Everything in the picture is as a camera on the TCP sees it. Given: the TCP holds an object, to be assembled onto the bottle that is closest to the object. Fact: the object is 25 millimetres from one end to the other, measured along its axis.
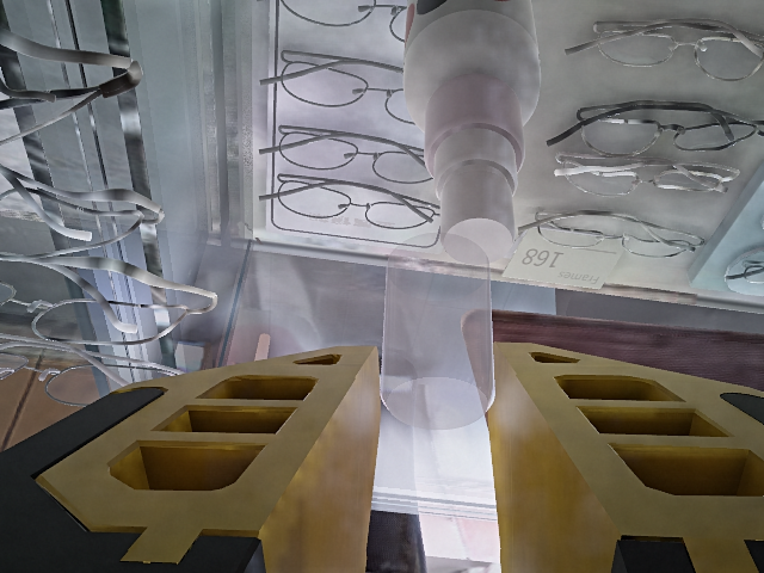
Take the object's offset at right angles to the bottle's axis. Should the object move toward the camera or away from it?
away
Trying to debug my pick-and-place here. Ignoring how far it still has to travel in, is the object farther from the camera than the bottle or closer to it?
Closer
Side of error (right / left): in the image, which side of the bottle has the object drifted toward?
Left
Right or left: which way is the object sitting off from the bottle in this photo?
left
